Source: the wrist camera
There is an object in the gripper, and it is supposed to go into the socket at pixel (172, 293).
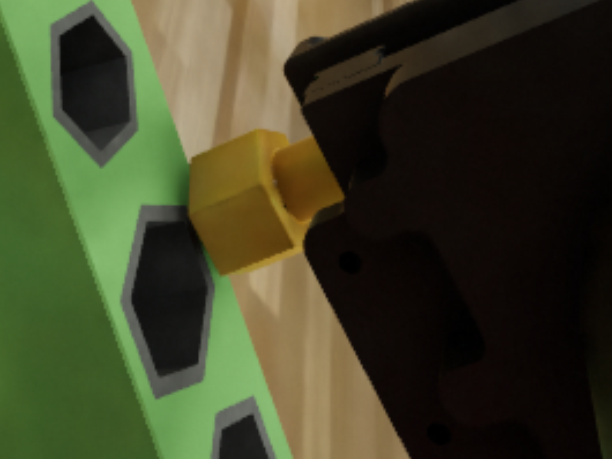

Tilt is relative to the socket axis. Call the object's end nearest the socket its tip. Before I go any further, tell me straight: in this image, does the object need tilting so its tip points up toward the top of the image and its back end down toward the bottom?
Yes
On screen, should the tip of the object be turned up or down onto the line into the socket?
up
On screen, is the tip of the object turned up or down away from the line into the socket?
down
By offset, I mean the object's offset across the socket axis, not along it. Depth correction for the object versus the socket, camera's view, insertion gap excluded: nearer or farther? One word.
nearer
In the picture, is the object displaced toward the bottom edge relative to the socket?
No
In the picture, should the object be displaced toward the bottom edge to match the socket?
Yes
